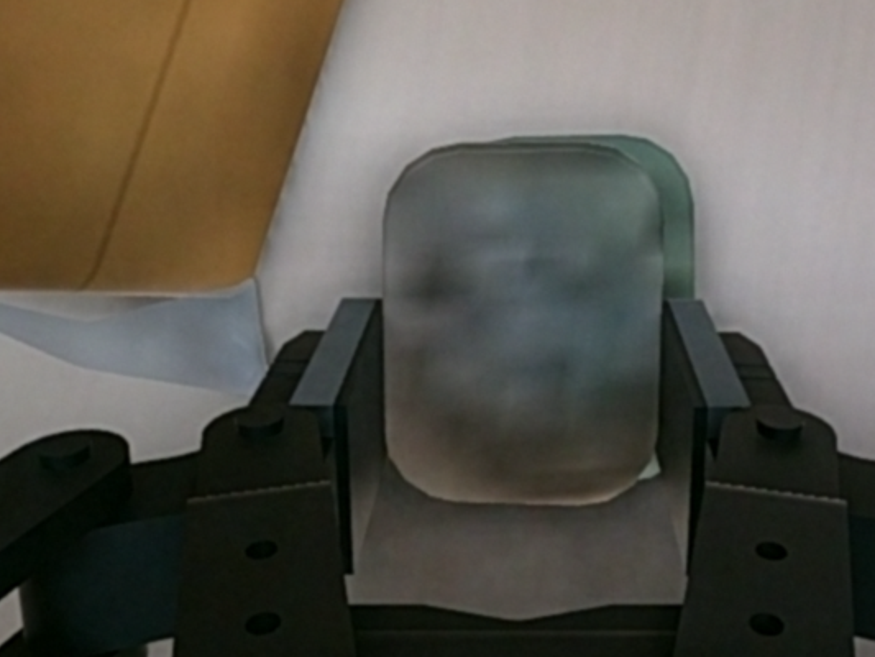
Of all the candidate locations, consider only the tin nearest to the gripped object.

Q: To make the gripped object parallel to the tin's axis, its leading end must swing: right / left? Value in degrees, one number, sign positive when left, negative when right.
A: 0
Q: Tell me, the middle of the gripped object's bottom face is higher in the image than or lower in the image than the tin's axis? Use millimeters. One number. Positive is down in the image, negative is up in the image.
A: +2.6
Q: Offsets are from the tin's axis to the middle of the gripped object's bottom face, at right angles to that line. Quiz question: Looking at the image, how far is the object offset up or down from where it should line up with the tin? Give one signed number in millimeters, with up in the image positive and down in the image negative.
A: -2.6 mm
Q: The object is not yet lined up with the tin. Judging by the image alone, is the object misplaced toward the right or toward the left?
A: Toward the left
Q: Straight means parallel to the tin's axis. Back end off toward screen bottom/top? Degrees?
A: Toward screen bottom, 19°
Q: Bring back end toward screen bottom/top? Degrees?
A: Toward screen top, 19°
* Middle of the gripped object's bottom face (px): (521, 322)
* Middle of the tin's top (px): (569, 304)
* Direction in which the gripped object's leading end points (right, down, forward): [-0.01, -0.19, 0.98]
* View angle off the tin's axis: 2 degrees
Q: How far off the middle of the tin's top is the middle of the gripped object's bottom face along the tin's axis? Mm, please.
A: Hard to tell from nearly end-on: roughly 0 to 15 mm. A side view would help.
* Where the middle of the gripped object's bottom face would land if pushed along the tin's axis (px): (521, 321)
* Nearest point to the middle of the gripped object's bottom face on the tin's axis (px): (572, 303)
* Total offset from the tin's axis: 7.7 mm
